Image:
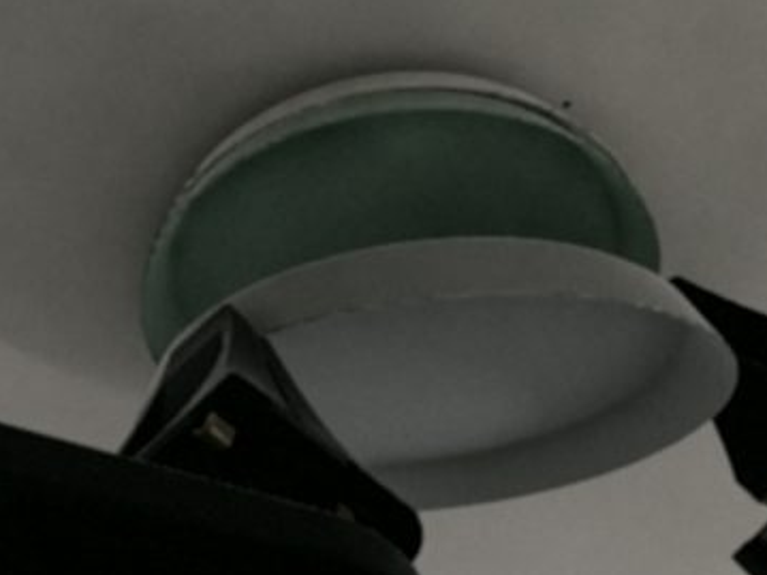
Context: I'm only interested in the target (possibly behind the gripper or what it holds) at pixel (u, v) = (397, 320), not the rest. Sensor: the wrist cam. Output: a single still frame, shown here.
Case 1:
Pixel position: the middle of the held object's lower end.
(418, 374)
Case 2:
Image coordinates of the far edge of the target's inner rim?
(424, 449)
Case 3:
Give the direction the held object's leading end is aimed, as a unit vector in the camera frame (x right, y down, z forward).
[-0.06, -0.78, 0.62]
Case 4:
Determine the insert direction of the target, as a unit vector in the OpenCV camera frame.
[-0.06, -0.64, 0.77]
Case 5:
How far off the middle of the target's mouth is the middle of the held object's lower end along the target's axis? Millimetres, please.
22 mm
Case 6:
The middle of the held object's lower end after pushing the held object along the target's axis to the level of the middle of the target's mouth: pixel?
(407, 324)
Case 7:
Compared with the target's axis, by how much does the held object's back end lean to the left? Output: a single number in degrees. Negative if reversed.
3
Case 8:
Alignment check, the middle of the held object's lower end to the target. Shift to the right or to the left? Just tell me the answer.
left
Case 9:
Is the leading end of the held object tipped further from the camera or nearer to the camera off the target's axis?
nearer
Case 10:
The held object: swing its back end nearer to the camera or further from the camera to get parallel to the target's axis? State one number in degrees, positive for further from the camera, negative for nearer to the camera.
-12
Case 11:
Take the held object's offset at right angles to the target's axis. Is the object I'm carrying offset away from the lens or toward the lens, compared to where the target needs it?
It's offset away from the lens.
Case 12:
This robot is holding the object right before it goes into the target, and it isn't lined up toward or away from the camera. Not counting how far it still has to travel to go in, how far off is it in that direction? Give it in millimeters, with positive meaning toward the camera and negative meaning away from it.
-3 mm
